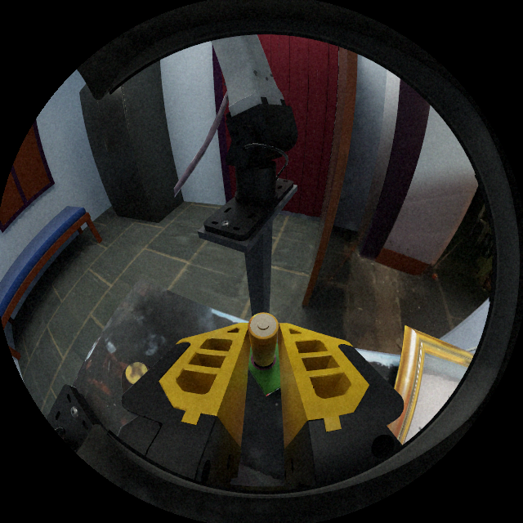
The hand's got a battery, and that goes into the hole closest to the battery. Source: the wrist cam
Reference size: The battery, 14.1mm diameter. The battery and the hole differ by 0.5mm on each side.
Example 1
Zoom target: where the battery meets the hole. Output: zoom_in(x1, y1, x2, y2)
zoom_in(220, 290, 320, 390)
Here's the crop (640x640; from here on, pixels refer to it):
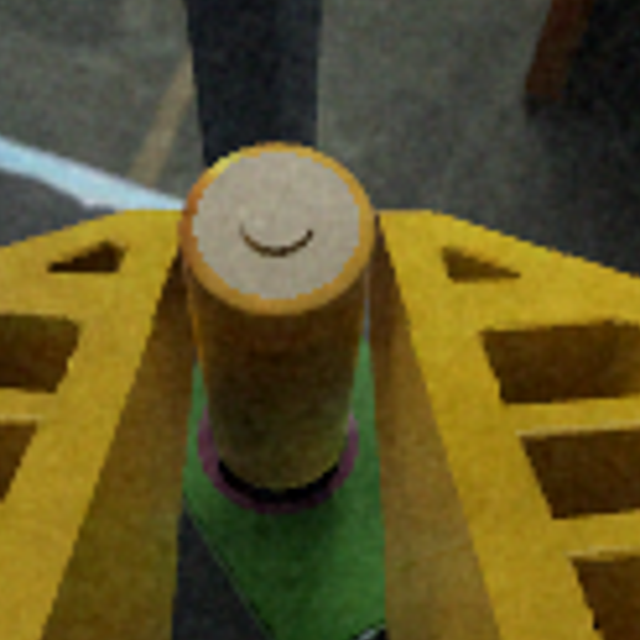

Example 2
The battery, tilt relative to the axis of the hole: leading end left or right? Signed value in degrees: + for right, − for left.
0.0

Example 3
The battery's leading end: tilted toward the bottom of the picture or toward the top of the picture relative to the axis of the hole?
Down

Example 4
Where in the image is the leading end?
(279, 429)

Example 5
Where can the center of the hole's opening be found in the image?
(277, 438)

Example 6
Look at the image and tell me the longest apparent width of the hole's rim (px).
138

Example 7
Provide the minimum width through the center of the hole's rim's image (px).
129

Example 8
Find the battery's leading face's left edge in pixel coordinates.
(213, 428)

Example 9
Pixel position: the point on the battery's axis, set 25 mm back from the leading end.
(278, 346)

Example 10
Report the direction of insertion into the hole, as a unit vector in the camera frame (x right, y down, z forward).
[0.01, 0.69, 0.72]

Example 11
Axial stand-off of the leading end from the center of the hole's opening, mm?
Unclear from nearly end-on: roughly 0 to 14 mm. A look from the side would help.

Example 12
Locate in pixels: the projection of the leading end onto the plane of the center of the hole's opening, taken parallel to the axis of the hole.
(279, 437)

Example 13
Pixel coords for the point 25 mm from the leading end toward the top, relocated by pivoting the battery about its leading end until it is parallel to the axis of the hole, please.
(278, 362)

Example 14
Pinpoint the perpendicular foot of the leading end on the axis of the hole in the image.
(277, 429)
